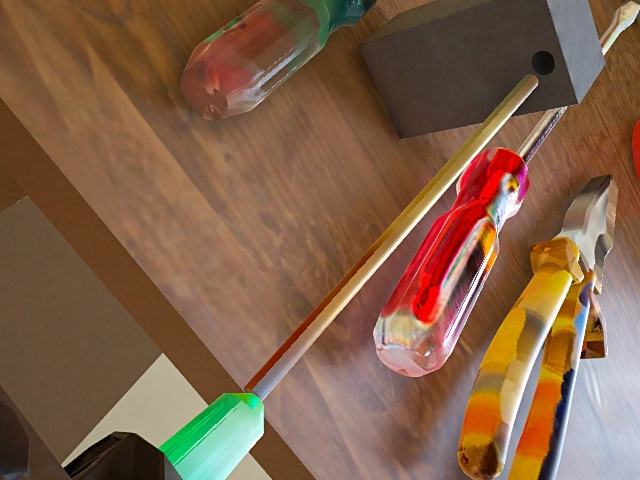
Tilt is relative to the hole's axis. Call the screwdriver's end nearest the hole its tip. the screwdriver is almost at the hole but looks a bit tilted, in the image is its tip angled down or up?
its tip is angled up.
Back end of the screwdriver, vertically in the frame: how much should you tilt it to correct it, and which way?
3°, up
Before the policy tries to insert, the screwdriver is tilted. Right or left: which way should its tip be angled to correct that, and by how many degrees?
Left, 6 degrees
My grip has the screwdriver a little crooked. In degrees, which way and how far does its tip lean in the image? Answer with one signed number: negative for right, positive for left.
-6°
